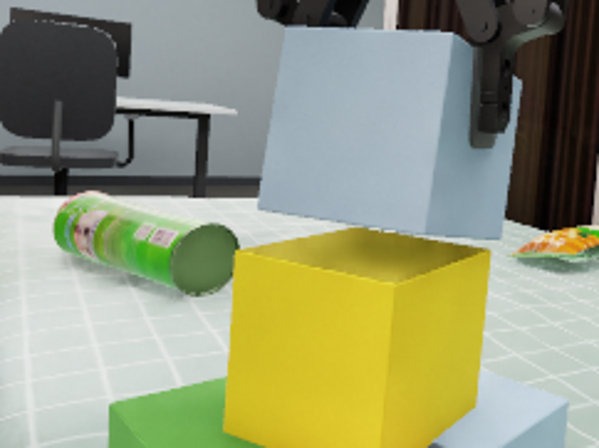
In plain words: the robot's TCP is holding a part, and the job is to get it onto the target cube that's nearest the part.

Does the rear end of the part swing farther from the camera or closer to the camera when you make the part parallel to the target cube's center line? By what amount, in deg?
9° closer
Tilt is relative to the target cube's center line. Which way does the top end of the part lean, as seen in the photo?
Right
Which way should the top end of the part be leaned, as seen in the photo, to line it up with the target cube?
Left
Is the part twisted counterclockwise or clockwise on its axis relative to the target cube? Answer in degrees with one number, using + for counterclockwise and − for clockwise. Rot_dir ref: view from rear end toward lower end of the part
3
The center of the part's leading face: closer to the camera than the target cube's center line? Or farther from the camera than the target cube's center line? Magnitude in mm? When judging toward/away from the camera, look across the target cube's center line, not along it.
Hard to tell from this view: somewhere between 6 mm closer and 12 mm farther. I'd look again from closer, or from another side.
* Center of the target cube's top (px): (373,248)
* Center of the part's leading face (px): (388,228)
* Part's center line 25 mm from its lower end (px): (397,165)
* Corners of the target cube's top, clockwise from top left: (233,248), (357,224), (493,249), (396,283)
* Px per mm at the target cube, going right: 2.6
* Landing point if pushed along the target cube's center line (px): (386,250)
